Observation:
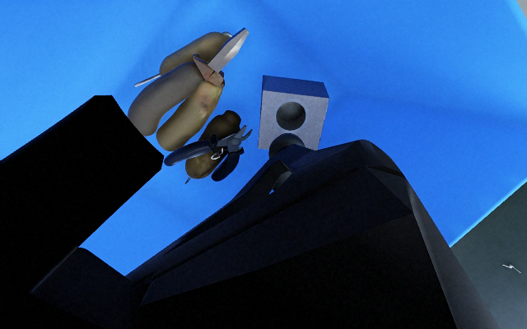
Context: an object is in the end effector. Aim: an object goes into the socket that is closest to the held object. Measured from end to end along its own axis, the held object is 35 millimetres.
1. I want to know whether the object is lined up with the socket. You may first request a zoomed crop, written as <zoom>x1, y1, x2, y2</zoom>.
<zoom>220, 50, 380, 210</zoom>
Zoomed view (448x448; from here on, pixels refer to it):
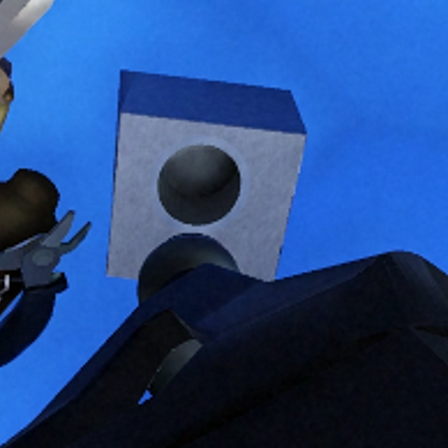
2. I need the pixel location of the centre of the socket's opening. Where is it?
x=198, y=186
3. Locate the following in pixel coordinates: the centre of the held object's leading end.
x=191, y=266
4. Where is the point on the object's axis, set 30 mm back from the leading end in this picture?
x=184, y=351
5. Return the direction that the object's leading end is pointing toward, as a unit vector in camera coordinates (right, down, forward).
[0.12, -0.50, 0.86]
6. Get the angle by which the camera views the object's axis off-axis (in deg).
26°
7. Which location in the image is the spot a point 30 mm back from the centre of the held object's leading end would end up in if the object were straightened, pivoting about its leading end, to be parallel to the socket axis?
x=186, y=353
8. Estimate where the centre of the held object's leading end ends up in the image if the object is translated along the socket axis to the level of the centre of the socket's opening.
x=197, y=173
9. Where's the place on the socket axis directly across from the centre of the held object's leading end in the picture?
x=194, y=281
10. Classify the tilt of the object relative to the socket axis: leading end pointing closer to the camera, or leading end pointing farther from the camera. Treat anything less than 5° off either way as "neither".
neither
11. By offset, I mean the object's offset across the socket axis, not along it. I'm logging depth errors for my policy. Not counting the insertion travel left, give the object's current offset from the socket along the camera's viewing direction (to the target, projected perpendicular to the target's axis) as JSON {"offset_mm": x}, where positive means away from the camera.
{"offset_mm": -3}
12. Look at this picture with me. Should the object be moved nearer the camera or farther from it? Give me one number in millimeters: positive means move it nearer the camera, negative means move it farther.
-3 mm
